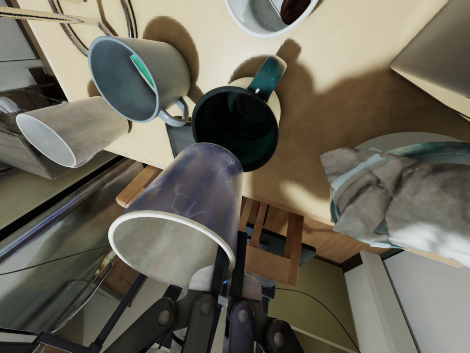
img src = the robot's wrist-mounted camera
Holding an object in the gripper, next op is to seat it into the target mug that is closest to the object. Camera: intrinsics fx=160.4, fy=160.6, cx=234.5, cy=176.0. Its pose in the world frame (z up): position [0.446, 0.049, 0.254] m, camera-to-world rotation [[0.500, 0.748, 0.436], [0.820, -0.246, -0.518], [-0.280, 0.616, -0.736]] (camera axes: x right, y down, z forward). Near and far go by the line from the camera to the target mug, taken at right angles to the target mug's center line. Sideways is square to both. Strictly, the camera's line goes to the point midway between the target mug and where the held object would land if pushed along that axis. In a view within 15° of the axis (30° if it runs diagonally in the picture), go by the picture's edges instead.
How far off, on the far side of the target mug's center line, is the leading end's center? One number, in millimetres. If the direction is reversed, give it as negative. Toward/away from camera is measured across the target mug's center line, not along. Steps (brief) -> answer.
Leading end at (209, 174), target mug at (232, 137)
Gap along the axis ≈ 41.3 mm
Pushed straight in, it lands at (222, 155)
Its miss has a component of 20.6 px away from the camera
Scale that way ≈ 0.68 px/mm
Offset = 20.6 / 0.68 = 30.3 mm
So: 30.3
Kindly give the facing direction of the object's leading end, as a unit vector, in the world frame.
[0.00, -0.19, -0.98]
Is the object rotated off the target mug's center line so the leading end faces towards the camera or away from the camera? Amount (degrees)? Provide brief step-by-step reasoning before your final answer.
If it were straight, the object would be seen about 46° from end-on
It's seen about 37° from end-on
Its rear end leans 46 - 37 = 9° towards the camera, so its leading end points away from the camera
So: Away, 9°
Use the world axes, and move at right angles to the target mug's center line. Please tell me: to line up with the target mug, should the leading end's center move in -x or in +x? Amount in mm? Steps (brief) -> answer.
Move right ≈ -2.1 mm, along [0.88, 0.47, 0.00]
Move away from the camera ≈ -30.2 mm, along [0.47, -0.88, 0.00]
x: -2.1 × 0.88 + -30.2 × 0.47 = -16.0 mm
So: -x, 16.0 mm
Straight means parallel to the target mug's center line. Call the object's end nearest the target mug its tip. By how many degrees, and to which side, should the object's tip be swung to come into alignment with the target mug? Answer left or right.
5 degrees, right
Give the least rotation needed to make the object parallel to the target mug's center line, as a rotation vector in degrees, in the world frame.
[11, 0, 0]
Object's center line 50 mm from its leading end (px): (194, 207)
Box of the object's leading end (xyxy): [176, 142, 243, 200]
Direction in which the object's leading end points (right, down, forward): [0.12, -0.55, 0.82]
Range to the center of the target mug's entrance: 19.0 cm
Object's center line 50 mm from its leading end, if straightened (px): (186, 210)
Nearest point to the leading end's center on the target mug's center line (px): (219, 155)
